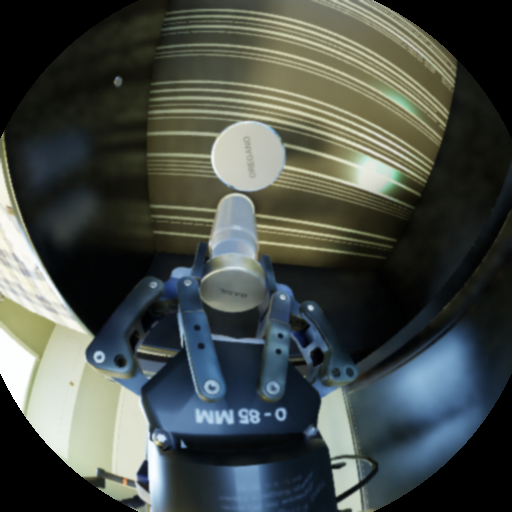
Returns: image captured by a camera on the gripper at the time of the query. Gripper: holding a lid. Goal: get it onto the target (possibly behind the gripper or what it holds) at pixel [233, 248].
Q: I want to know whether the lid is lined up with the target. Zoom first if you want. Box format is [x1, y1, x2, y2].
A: [140, 170, 290, 320]
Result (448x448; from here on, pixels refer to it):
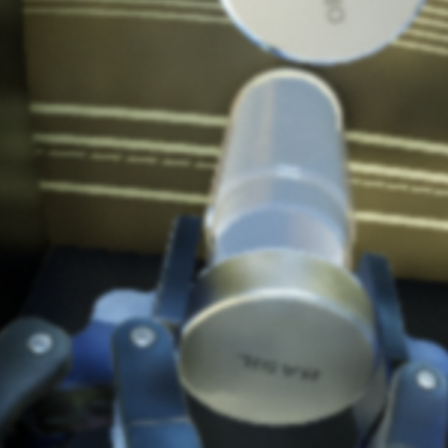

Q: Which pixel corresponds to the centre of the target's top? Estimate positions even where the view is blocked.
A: (279, 235)

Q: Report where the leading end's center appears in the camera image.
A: (277, 323)

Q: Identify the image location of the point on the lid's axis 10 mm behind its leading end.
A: (276, 356)

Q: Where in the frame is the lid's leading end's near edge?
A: (280, 247)

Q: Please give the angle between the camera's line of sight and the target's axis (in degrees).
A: 38

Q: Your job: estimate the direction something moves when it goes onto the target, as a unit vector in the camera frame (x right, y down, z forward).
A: [-0.06, -0.64, 0.77]

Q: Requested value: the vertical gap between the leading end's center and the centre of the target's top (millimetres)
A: 37.1

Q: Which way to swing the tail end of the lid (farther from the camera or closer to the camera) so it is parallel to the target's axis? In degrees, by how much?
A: 1 degree farther

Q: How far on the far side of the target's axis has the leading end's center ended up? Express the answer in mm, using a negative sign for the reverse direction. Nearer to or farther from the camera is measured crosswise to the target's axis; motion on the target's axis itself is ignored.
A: -3.1

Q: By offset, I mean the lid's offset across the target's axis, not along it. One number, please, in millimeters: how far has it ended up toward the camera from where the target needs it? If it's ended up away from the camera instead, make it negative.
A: +3.1 mm

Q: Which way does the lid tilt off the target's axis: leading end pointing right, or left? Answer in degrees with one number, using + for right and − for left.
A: -1

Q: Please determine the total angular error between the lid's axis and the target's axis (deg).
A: 1
